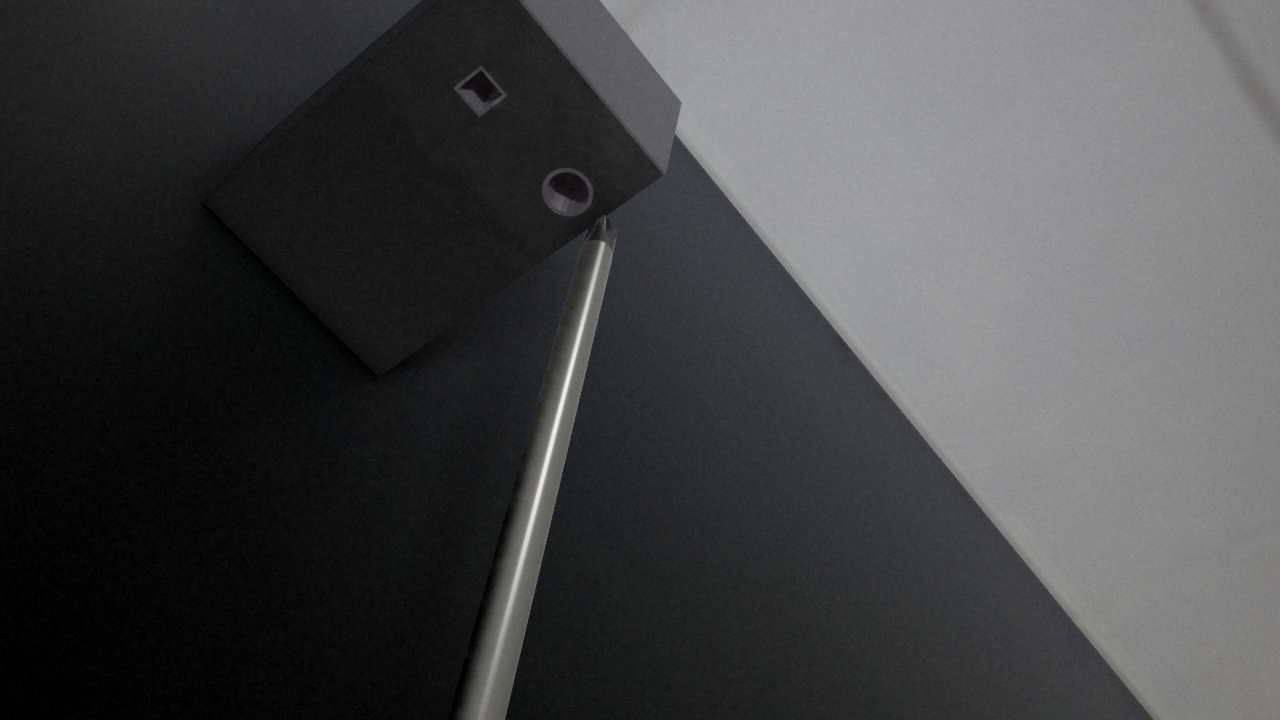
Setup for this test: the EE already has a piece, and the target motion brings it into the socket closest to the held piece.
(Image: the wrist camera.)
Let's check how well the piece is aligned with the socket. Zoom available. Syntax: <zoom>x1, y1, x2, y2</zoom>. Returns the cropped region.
<zoom>510, 110, 700, 300</zoom>
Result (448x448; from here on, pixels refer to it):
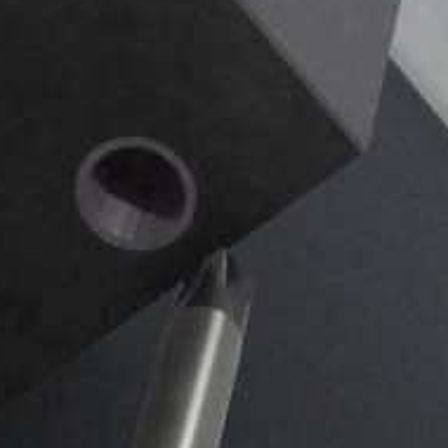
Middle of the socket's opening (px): [135, 193]
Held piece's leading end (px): [224, 255]
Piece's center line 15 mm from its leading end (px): [198, 354]
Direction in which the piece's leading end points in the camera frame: [0.09, -0.54, 0.84]
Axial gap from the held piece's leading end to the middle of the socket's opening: 1.5 mm
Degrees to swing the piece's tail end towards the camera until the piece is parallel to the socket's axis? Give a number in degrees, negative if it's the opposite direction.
1
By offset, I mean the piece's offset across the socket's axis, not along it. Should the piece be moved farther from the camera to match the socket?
No
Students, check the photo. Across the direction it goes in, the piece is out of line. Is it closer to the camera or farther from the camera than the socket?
Farther
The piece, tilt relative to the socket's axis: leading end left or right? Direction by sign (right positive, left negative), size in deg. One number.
-1
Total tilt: 1 degree
